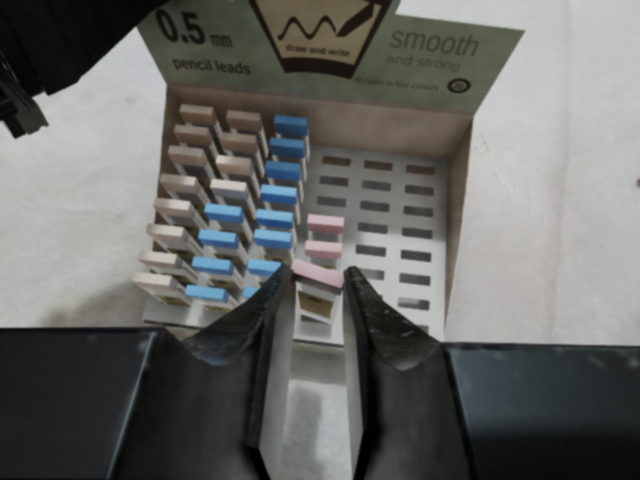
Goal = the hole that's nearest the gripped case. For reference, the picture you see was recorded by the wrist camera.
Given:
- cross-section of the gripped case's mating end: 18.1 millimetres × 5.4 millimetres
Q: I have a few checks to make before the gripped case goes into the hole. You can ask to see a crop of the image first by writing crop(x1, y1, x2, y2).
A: crop(260, 260, 360, 360)
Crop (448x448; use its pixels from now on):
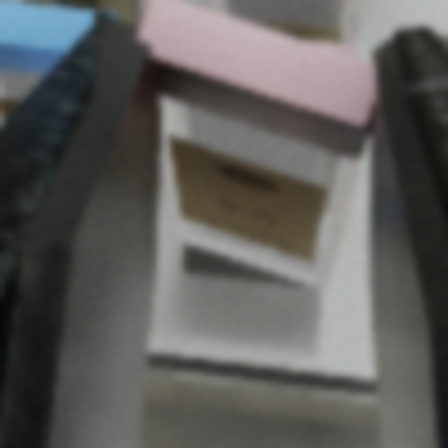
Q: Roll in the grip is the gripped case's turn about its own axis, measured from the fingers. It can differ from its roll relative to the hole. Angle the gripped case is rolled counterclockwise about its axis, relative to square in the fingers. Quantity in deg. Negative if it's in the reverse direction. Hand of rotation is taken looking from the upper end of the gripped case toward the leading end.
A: -18
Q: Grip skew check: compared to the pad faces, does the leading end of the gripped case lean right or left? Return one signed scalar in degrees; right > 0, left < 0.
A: 0
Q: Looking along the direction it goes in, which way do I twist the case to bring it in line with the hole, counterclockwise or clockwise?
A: Twist it 12° counterclockwise.
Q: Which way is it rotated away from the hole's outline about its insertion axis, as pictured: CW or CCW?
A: CW
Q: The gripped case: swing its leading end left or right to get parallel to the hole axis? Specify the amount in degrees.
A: right, 1°
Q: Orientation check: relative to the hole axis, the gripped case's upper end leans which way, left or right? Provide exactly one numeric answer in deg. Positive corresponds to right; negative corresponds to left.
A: 1
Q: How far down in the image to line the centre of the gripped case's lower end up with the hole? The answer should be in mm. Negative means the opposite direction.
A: -3.2
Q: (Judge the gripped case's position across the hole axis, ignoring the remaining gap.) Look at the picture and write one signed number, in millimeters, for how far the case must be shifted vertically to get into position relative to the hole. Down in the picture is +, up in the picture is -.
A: -3.2 mm
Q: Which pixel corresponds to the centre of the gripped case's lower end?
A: (254, 242)
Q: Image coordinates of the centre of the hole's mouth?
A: (255, 257)
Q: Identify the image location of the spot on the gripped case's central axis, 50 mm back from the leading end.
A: (257, 134)
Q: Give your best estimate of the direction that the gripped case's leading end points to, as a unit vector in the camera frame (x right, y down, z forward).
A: [-0.01, 0.34, 0.94]
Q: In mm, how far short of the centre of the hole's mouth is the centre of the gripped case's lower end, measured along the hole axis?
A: Unclear from nearly end-on: roughly 18 to 43 mm. A side view would help.
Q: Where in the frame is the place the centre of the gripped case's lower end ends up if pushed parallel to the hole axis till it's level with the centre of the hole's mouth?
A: (255, 284)
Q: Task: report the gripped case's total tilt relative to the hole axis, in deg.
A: 1°
